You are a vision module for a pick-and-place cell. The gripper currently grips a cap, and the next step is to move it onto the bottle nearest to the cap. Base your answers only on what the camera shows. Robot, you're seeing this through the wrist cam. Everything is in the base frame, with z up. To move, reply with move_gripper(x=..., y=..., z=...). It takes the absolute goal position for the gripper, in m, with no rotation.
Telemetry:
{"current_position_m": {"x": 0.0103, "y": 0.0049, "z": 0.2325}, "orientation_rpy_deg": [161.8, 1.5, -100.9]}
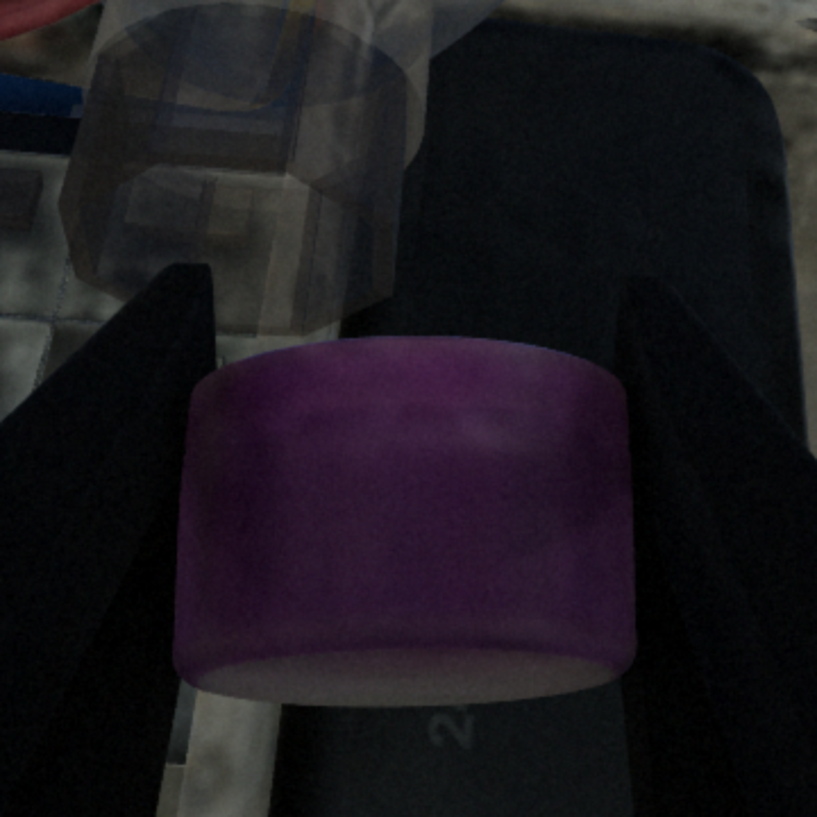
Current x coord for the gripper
0.0103 m
